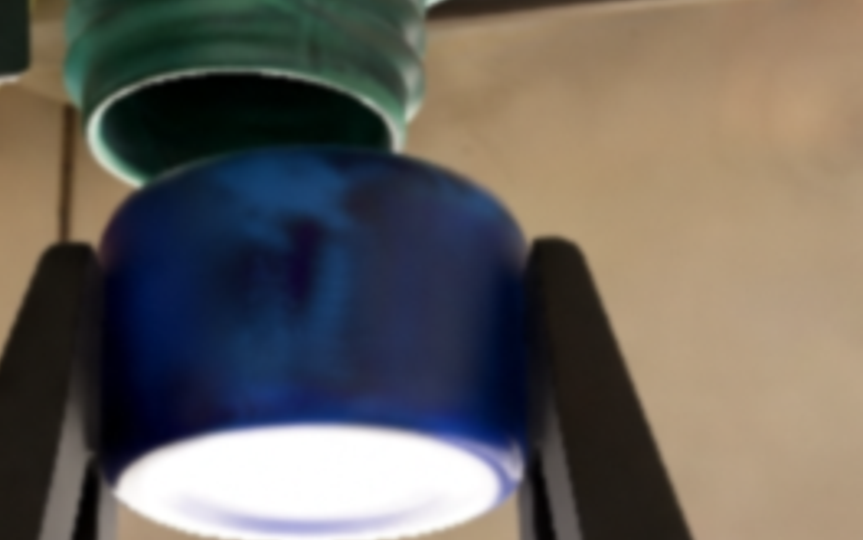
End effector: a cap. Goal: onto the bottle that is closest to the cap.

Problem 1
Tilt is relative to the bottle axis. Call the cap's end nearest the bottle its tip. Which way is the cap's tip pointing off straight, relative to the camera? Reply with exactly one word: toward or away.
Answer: away

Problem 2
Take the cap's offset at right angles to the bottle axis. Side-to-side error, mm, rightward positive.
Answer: 5.9 mm

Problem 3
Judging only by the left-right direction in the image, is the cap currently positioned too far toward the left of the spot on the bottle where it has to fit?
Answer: No
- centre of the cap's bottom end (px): [315, 251]
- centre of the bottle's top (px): [245, 143]
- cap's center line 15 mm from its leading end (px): [315, 425]
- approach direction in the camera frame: [-0.02, -0.93, 0.37]
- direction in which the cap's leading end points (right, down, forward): [-0.03, -0.90, 0.44]
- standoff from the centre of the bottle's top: 9.9 mm
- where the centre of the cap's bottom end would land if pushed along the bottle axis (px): [316, 142]
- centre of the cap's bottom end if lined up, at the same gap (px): [242, 253]
